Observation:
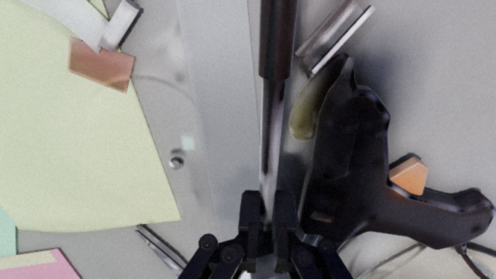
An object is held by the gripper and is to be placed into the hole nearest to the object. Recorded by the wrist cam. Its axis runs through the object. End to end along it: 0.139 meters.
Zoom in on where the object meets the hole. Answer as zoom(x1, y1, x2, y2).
zoom(220, 179, 320, 279)
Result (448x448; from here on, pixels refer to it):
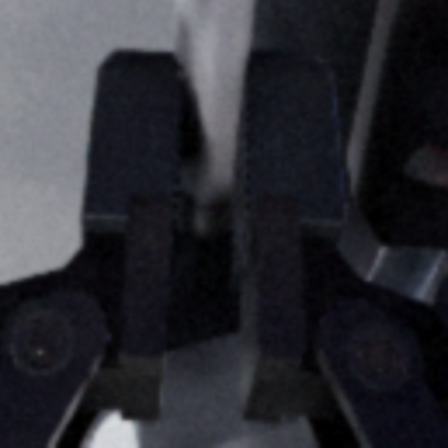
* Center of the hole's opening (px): (214, 265)
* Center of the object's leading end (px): (202, 216)
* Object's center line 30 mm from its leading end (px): (212, 45)
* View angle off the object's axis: 33 deg
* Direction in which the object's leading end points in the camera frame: [0.01, 0.78, 0.63]
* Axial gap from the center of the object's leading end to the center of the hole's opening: 6.3 mm
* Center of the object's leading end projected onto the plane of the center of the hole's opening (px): (201, 240)

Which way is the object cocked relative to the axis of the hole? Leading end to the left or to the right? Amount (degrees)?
Left, 1 deg

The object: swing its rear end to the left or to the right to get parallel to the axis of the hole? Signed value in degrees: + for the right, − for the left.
-1

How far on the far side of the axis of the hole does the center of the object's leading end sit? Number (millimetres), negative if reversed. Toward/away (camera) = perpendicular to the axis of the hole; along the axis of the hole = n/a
3.1

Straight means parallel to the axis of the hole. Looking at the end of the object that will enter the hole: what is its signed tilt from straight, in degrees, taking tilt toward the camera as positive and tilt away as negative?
8°
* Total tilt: 8 deg
